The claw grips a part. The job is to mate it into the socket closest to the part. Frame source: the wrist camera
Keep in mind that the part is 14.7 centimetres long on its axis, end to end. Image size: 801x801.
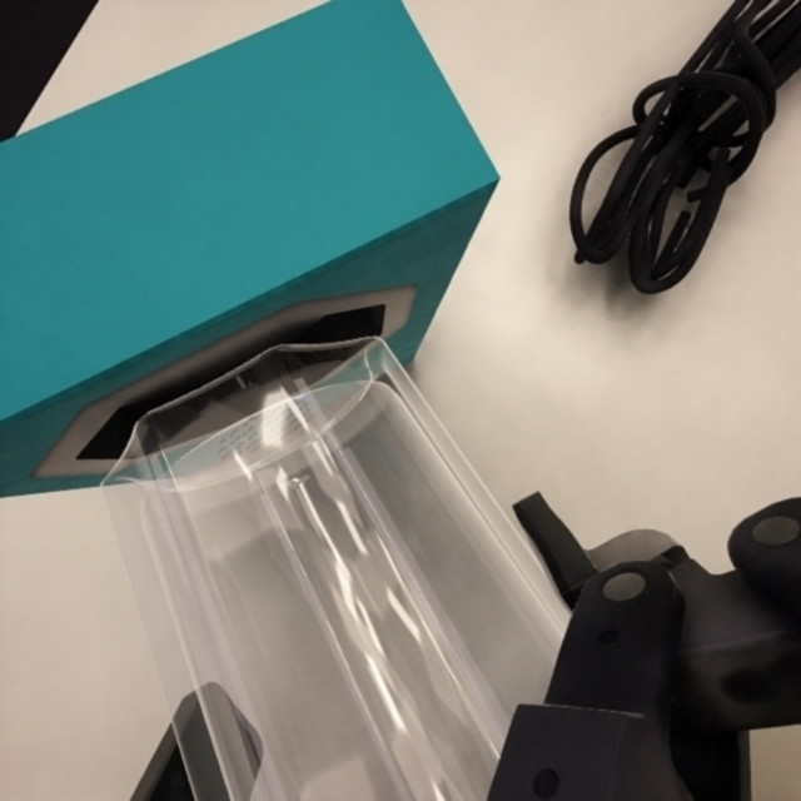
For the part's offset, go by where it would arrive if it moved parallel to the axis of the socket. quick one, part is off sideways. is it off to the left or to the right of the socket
to the left

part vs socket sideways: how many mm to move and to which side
1.3 mm, right

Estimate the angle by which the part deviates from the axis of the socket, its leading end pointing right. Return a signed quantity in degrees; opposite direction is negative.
0.3

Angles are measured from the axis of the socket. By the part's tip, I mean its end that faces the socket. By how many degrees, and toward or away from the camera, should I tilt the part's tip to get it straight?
11.0 degrees, toward the camera.

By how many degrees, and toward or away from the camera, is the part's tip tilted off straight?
11.0 degrees, away from the camera.

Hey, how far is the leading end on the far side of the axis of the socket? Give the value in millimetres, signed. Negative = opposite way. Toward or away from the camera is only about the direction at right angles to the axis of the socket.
1.1

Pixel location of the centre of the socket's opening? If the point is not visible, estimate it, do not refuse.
(250, 388)

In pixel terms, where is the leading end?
(260, 421)

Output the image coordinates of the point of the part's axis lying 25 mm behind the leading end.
(309, 516)

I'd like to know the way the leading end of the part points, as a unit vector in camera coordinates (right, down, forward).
[-0.49, -0.84, 0.25]

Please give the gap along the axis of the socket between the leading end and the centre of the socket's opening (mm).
7.9

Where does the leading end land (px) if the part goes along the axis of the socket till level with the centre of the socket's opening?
(245, 391)
